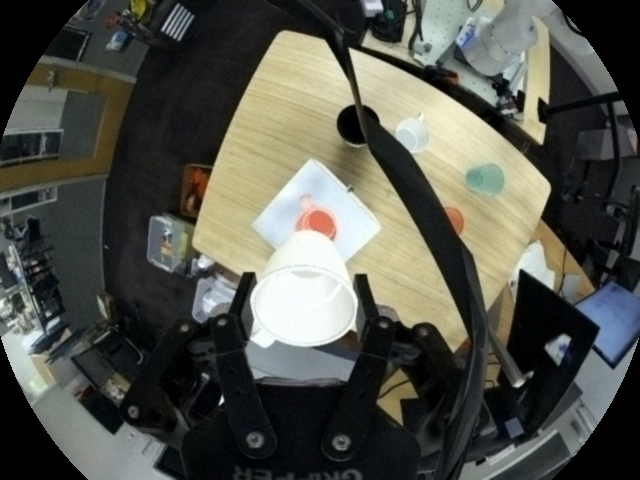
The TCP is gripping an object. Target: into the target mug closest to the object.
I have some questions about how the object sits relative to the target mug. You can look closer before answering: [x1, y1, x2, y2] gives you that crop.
[190, 130, 410, 350]
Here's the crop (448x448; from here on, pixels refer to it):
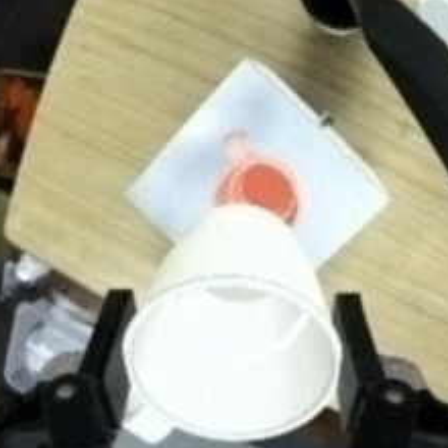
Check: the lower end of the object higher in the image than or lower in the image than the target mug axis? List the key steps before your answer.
Leading end at [239, 256], target mug at [255, 204]
Gap along the axis ≈ 141.3 mm
Pushed straight in, it lands at [275, 188]
Its miss has a component of 16.3 px up in the image
Scale that way ≈ 1.42 px/mm
Offset = 16.3 / 1.42 = 11.5 mm
=> higher
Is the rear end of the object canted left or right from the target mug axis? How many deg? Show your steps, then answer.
Leading end at [239, 256]
50 mm back along its center line: [234, 336]
If it were straight, that would be at [211, 311]
The difference has a component of 21.2 px right
At about 3.26 px/mm, that's 21.2 / 3.26 = 6.5 mm
Its rear end leans asin(6.5 / 50) = 7° that way, so its leading end points left
=> right, 7°
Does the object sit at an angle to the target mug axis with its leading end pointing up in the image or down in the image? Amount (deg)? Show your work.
Leading end at [239, 256]
50 mm back along its center line: [234, 336]
If it were straight, that would be at [211, 311]
The difference has a component of 25.5 px down in the image
At about 2.93 px/mm, that's 25.5 / 2.93 = 8.7 mm
Its rear end leans asin(8.7 / 50) = 10° that way, so its leading end points up in the image
=> up, 10°
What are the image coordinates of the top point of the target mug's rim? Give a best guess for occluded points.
[255, 163]
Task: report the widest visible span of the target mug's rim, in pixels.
82 px
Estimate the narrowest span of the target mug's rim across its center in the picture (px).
78 px
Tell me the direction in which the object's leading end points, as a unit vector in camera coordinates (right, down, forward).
[-0.01, -0.43, 0.90]
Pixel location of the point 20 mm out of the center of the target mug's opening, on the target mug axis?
[251, 211]
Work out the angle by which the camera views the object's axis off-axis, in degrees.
30°
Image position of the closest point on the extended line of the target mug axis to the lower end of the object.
[207, 281]
